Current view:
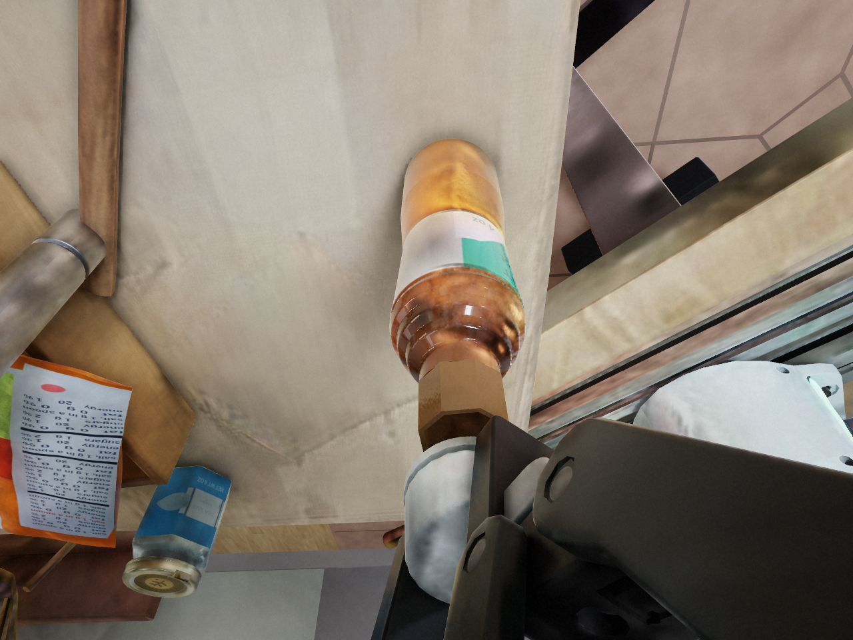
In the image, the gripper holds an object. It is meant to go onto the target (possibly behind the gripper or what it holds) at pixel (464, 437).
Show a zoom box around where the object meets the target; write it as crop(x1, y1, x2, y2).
crop(360, 400, 550, 590)
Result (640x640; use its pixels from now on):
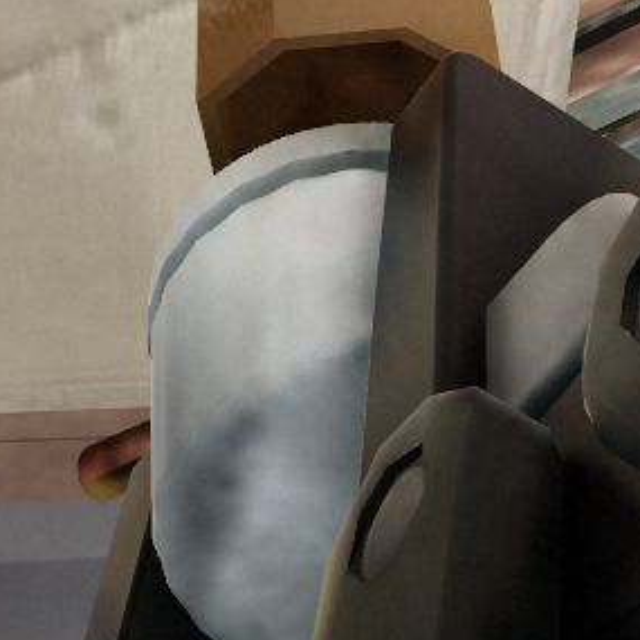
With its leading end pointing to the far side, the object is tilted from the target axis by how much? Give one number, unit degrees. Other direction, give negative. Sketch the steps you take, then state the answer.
If it were straight, the object would be seen about 60° from end-on
It's seen about 40° from end-on
Its back end leans 60 - 40 = 20° to the near side, so its leading end points to the far side
Final answer: 20
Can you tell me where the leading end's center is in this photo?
(363, 302)
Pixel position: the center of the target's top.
(352, 127)
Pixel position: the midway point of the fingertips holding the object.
(417, 342)
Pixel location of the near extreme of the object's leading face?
(347, 120)
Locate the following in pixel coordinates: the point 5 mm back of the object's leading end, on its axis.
(369, 353)
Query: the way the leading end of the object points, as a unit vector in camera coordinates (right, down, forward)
[0.00, -0.36, 0.93]
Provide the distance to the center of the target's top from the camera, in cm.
13.1 cm
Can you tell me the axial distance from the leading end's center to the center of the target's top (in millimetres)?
14.4
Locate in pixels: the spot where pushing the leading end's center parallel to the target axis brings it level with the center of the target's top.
(350, 126)
